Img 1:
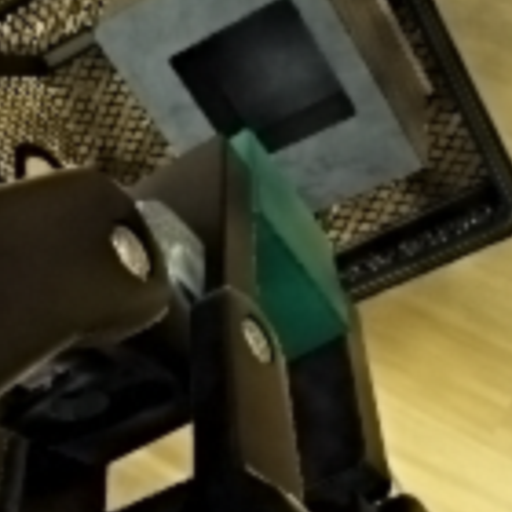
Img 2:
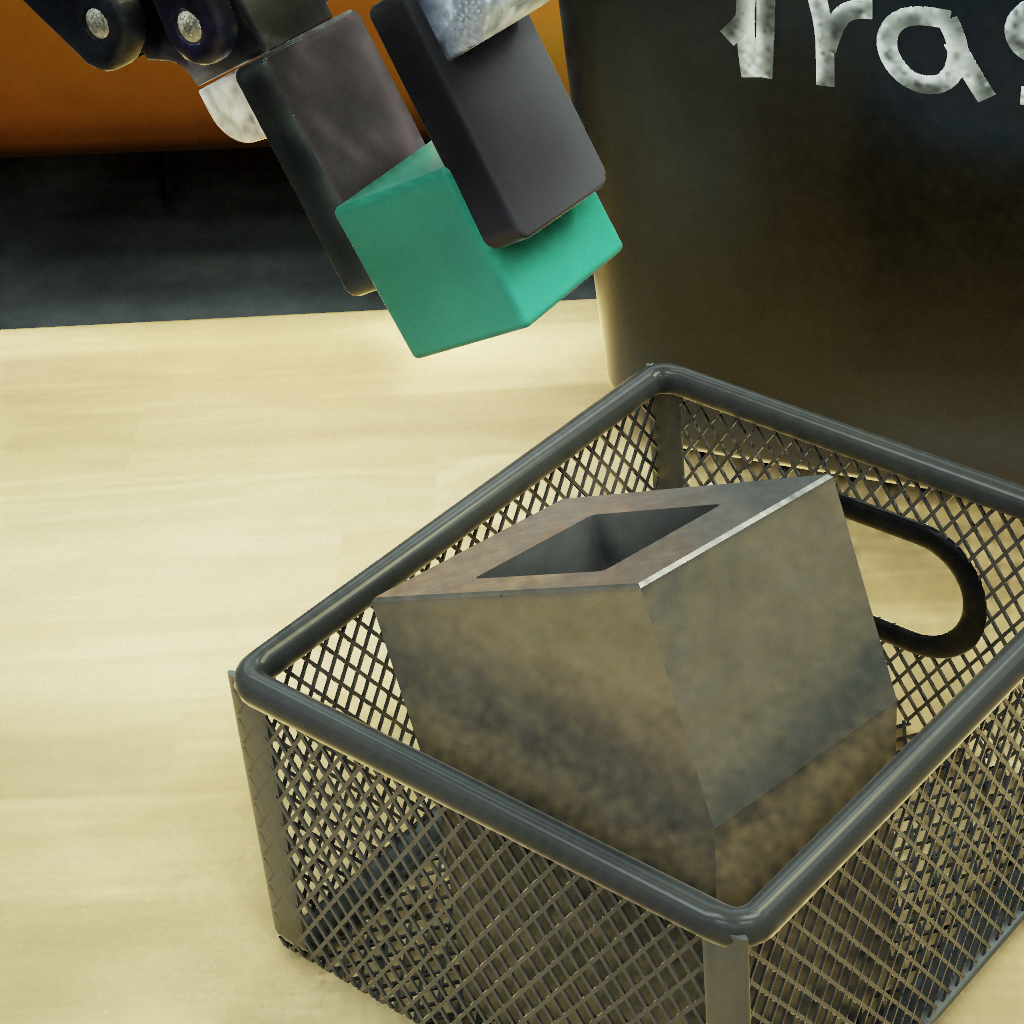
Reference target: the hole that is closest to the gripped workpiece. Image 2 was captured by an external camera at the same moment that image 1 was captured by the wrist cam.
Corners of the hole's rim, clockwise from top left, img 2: [472, 578], [592, 514], [723, 503], [603, 571]
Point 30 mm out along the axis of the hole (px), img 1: [237, 165]
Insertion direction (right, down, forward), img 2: [0.29, 0.94, 0.20]
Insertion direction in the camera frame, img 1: [0.18, -0.55, 0.81]
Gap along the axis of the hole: 36 mm
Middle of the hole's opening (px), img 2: [597, 541]
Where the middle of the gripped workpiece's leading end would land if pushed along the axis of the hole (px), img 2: [590, 532]
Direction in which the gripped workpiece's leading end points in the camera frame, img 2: [0.47, 0.84, 0.27]
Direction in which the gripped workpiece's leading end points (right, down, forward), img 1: [-0.03, -0.52, 0.85]

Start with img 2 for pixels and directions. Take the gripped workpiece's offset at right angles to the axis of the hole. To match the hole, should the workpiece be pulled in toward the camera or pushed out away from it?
Pulled in

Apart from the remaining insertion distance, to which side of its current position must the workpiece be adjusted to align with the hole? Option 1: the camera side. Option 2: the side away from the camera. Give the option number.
1

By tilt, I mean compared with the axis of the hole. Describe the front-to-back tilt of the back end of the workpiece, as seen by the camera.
Leaning toward the camera

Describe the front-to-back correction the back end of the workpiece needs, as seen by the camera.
Leaning away from the camera

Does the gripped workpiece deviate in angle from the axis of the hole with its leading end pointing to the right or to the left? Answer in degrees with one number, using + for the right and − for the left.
11

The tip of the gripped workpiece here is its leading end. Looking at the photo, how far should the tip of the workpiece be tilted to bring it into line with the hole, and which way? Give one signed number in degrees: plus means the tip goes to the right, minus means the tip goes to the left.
-11°

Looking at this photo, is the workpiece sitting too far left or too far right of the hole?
It's sitting too far left.

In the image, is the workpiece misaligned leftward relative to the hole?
Yes
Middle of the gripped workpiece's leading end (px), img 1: [226, 222]
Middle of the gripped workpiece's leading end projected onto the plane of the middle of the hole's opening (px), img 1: [257, 121]
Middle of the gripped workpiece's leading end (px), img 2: [520, 305]
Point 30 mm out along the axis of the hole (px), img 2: [537, 347]
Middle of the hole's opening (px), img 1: [262, 86]

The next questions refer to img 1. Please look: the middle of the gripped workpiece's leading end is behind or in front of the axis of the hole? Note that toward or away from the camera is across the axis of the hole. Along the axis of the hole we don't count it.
Behind

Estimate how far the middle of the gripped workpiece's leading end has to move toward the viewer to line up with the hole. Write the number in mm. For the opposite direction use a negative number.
8

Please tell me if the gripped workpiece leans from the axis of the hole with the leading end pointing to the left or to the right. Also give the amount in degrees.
11° left

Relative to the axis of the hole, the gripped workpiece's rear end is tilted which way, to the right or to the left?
Right
